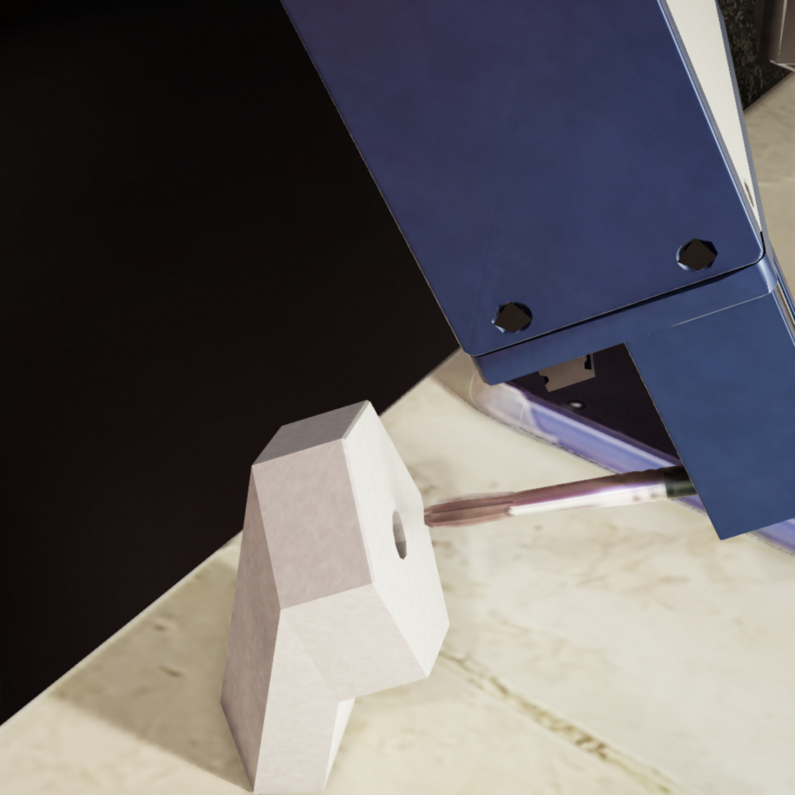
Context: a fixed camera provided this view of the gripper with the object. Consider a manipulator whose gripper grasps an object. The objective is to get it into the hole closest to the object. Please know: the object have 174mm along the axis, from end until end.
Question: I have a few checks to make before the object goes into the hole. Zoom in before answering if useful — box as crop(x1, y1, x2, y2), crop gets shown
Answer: crop(380, 410, 580, 610)
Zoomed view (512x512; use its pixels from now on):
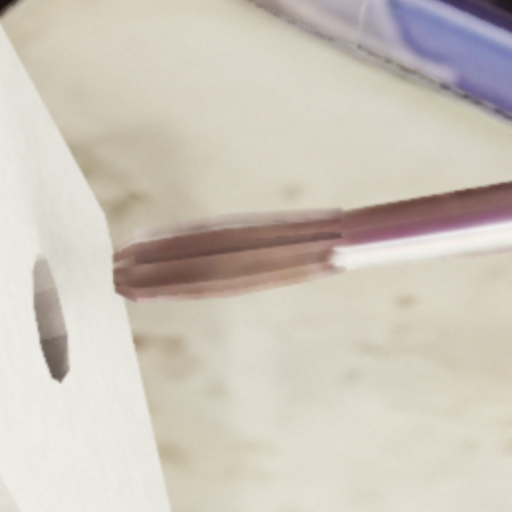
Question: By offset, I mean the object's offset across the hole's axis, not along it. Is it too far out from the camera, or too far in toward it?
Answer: Too far out from the camera, 3 mm.
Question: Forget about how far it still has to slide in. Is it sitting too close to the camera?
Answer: No
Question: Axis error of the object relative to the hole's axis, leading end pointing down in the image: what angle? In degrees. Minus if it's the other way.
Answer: -8
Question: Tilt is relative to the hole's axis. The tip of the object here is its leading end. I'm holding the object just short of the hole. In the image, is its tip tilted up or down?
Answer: Up
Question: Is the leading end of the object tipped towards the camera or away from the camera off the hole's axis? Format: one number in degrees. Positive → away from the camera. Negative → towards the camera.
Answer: -6
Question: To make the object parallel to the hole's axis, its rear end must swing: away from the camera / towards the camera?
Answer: Towards
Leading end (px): x=114, y=270
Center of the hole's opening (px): x=50, y=320
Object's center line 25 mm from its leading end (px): x=452, y=223
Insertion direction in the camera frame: [-0.93, 0.28, 0.23]
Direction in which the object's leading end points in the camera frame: [-0.98, 0.14, 0.13]
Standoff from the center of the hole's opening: 5 mm
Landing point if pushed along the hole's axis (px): x=53, y=288
